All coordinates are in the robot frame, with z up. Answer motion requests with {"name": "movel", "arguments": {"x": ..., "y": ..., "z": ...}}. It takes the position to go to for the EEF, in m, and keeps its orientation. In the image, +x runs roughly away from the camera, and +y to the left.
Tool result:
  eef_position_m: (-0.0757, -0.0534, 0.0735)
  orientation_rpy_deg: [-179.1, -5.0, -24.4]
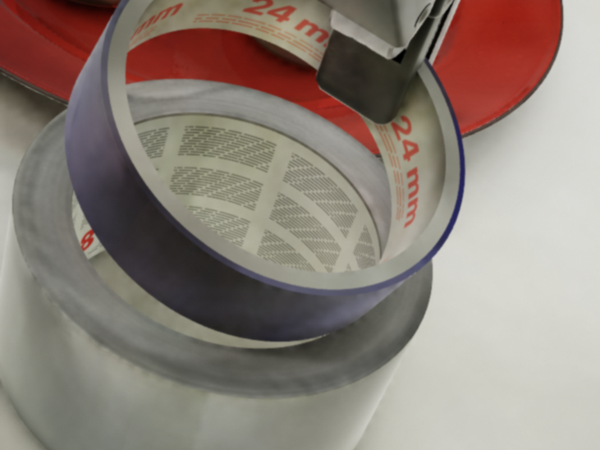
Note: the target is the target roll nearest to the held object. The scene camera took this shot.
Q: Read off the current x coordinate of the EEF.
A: -0.0757 m
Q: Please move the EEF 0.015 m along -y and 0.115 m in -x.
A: {"name": "movel", "arguments": {"x": -0.1907, "y": -0.0684, "z": 0.0735}}
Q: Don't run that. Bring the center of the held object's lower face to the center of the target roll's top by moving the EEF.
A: {"name": "movel", "arguments": {"x": -0.0766, "y": -0.0539, "z": 0.0563}}
